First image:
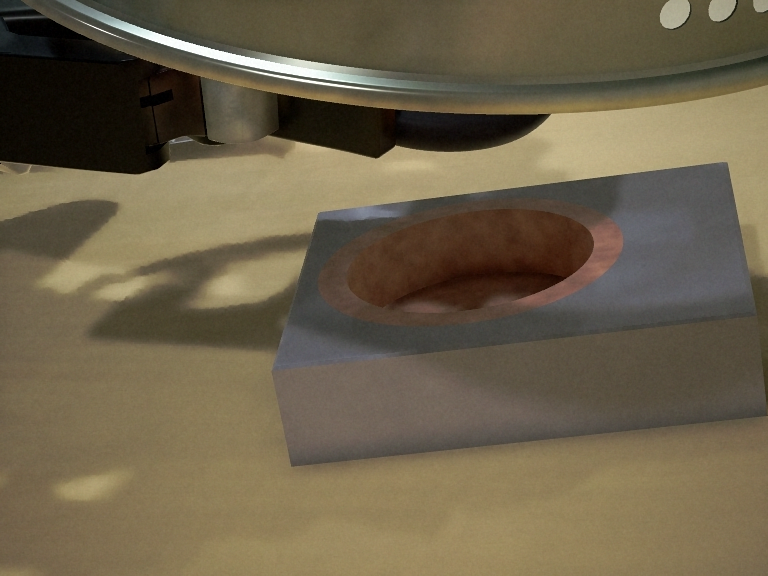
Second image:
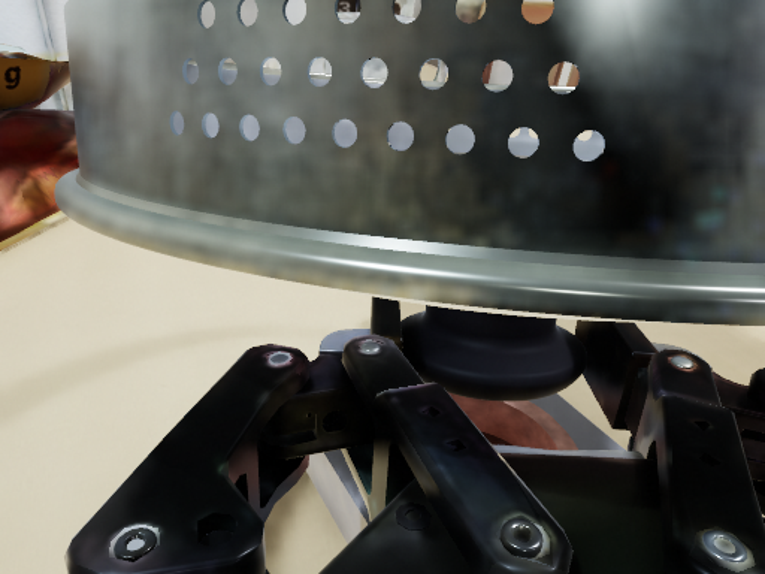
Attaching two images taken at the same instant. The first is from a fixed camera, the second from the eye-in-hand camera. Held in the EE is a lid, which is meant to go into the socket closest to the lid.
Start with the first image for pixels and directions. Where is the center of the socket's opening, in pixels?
(469, 258)
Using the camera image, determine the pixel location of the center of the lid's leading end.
(438, 108)
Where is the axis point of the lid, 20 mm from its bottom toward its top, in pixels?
(443, 26)
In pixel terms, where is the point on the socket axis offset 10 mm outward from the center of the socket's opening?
(462, 218)
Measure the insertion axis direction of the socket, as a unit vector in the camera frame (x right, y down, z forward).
[0.16, 0.90, 0.39]
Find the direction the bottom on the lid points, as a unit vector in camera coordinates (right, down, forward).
[-0.04, 0.85, 0.52]
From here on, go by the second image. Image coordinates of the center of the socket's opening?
(471, 452)
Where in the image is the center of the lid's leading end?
(484, 366)
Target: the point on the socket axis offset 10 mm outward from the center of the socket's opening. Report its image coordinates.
(475, 429)
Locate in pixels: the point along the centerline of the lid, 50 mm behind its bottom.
(501, 192)
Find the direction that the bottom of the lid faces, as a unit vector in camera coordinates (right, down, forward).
[-0.04, 0.96, 0.28]
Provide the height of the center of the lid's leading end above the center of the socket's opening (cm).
3.66 cm
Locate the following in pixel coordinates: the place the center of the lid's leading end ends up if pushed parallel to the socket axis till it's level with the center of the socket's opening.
(469, 458)
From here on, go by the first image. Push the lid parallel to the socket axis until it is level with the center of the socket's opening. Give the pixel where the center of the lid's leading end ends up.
(463, 255)
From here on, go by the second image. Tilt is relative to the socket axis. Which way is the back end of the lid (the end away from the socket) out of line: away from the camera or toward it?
Away from the camera
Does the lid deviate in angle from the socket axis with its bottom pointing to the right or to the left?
right
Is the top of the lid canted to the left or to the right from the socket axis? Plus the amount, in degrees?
left, 3 degrees
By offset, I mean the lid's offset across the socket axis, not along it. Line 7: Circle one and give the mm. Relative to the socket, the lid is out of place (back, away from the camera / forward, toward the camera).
Forward, toward the camera, 2.5 mm
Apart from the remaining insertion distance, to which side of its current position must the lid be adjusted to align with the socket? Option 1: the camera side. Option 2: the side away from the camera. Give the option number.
2
